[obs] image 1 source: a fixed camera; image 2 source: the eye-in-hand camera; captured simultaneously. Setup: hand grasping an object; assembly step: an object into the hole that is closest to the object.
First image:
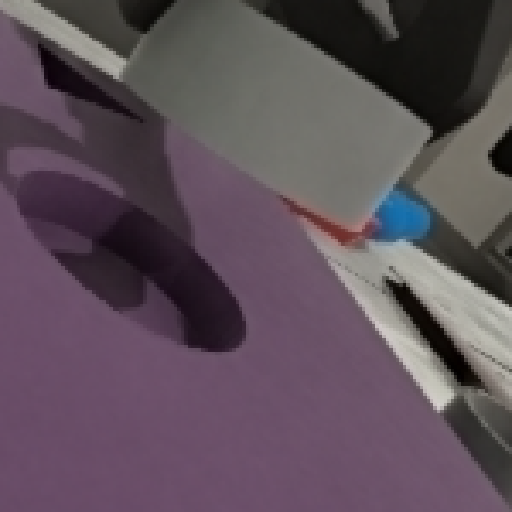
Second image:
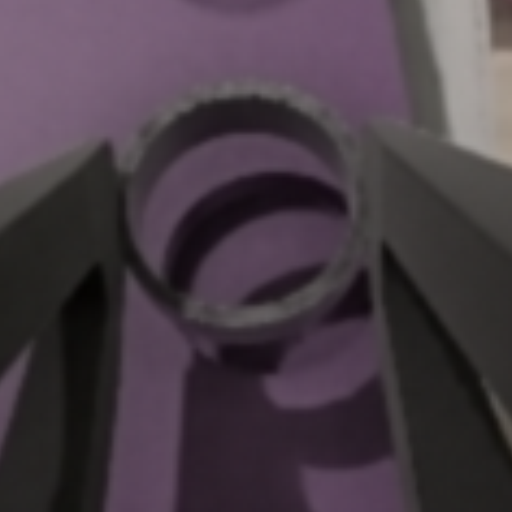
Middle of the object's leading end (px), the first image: (239, 150)
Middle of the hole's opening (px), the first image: (134, 253)
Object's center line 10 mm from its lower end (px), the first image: (299, 60)
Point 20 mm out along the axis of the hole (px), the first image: (252, 92)
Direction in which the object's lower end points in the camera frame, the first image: [-0.53, 0.82, 0.24]
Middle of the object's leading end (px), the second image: (245, 227)
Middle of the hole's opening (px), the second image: (271, 269)
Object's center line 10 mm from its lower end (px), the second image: (240, 200)
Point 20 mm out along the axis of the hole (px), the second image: (264, 209)
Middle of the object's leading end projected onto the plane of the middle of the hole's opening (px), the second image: (252, 269)
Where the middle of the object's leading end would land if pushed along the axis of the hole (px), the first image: (153, 264)

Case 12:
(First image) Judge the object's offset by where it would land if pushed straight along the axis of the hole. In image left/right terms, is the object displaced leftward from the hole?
No

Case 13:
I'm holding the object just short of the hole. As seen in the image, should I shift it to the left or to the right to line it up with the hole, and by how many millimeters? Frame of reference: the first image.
To the left, 2 mm

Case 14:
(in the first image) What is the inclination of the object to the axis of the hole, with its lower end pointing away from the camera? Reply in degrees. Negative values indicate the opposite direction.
-4.6

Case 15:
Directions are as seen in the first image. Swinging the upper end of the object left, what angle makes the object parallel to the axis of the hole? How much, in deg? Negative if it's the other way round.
-2.6

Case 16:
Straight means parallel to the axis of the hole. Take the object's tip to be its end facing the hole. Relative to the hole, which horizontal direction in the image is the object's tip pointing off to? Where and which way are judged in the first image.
Right

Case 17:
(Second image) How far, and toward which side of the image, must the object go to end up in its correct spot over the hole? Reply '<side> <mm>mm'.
right 2mm
